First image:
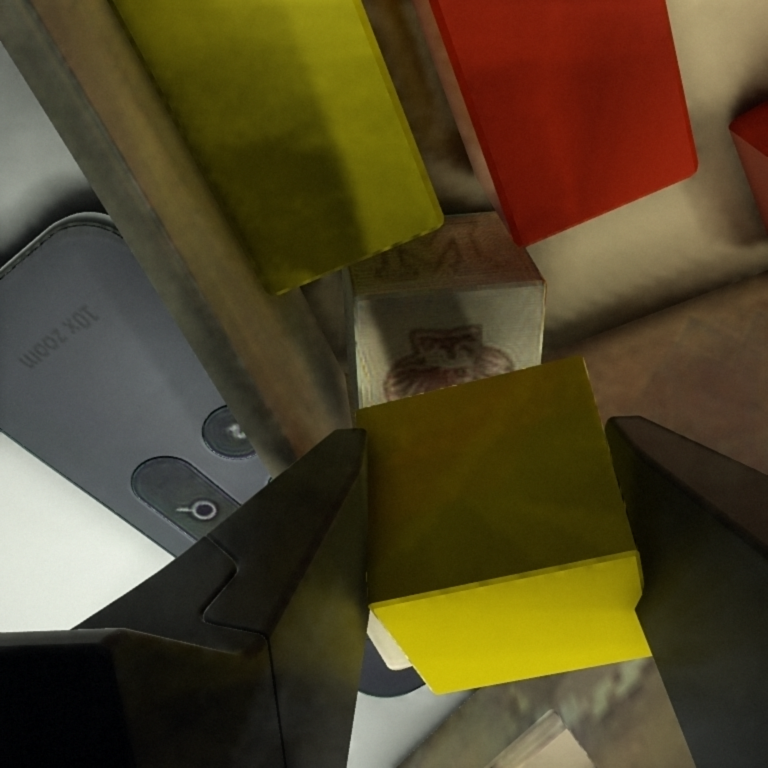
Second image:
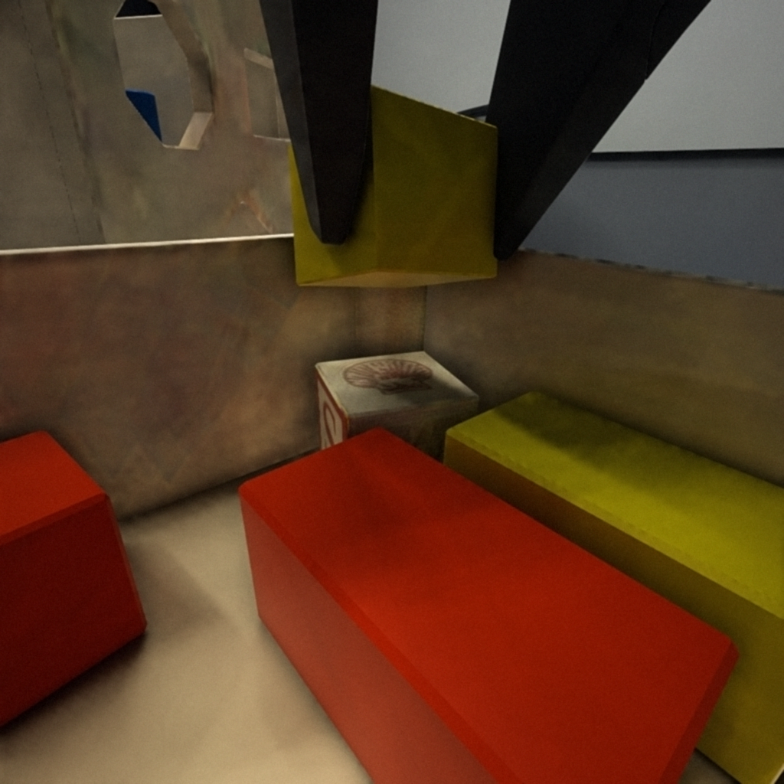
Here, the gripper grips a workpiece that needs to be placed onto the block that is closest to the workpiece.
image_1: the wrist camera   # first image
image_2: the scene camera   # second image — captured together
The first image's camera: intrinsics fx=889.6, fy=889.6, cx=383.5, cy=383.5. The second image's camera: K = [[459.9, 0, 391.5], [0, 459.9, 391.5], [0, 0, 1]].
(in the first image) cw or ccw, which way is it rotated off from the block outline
ccw

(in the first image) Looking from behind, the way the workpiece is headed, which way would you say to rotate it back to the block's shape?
Clockwise.

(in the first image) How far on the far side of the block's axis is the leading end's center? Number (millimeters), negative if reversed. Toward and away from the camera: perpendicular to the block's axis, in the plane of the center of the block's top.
-2.3

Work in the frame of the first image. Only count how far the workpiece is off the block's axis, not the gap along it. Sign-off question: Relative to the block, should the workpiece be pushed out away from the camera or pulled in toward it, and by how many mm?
Out away from the camera, 2.3 mm

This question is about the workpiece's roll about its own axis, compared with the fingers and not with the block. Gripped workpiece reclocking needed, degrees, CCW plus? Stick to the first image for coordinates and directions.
-14°

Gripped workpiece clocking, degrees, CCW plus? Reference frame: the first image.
+14°

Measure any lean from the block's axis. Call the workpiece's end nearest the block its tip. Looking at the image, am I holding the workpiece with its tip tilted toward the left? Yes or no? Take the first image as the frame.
No

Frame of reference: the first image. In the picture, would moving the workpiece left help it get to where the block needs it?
Yes

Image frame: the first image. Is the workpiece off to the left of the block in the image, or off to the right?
It's off to the right.

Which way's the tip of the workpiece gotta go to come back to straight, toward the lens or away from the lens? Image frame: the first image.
Away

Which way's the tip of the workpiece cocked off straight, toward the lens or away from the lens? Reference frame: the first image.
Toward

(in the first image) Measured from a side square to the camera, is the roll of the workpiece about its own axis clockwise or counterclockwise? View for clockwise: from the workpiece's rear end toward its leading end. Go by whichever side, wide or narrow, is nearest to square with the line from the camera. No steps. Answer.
Counterclockwise
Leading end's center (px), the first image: (488, 443)
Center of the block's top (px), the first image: (450, 371)
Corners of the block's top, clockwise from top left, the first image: (352, 297), (549, 280), (536, 435), (361, 452)
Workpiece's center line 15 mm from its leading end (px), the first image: (506, 541)
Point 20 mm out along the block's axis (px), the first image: (476, 449)
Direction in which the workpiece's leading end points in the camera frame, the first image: [-0.07, -0.77, 0.63]
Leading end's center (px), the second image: (393, 281)
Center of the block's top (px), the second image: (391, 377)
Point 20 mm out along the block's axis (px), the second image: (393, 289)
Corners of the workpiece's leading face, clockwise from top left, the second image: (295, 285), (376, 271), (498, 277), (404, 287)
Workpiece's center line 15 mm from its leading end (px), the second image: (391, 202)
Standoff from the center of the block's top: 22.3 mm
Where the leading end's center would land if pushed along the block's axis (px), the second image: (391, 383)
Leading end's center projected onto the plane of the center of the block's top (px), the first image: (457, 356)

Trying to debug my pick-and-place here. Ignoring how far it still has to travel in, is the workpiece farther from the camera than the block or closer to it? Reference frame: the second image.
Closer

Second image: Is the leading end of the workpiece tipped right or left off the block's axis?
Right
